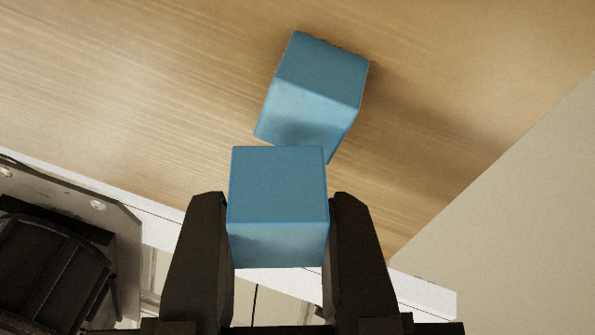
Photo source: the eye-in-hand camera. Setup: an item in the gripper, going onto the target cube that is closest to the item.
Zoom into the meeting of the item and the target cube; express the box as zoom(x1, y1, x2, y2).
zoom(140, 0, 440, 300)
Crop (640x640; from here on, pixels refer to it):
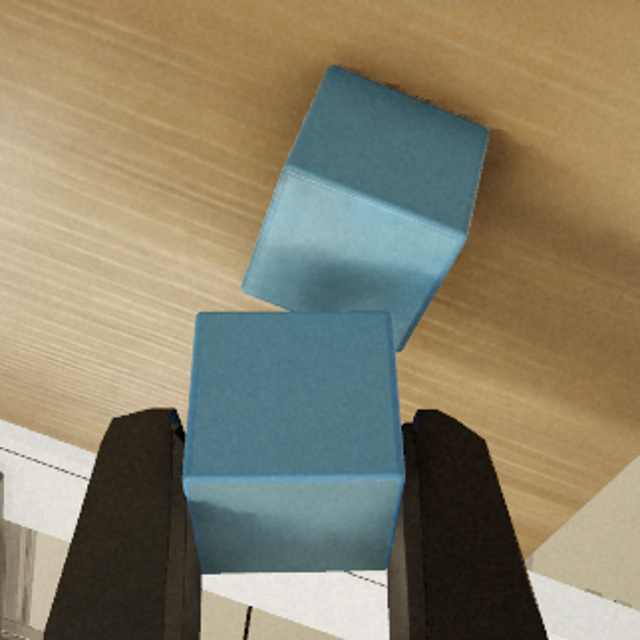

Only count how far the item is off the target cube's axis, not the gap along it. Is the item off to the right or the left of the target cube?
It's off to the left.

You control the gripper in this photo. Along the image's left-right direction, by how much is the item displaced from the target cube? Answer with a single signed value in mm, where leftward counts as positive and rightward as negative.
+2.8 mm

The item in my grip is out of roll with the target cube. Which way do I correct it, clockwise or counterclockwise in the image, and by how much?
Clockwise, by 15°.

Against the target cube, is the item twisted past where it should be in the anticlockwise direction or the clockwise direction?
anticlockwise

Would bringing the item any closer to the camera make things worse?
No

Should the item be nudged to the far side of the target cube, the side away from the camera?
No

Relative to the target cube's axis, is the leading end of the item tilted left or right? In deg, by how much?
15° left

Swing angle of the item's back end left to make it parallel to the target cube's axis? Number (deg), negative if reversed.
+15

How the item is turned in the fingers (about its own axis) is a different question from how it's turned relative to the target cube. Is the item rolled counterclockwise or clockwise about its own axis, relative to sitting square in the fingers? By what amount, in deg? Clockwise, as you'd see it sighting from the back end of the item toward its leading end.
0°
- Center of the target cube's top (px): [345, 269]
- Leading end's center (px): [294, 367]
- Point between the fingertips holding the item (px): [294, 422]
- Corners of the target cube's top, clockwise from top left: [278, 163], [470, 238], [400, 357], [236, 295]
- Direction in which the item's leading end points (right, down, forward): [-0.03, -0.79, 0.62]
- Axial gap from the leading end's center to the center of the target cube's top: 14.2 mm
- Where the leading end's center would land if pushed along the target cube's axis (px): [315, 303]
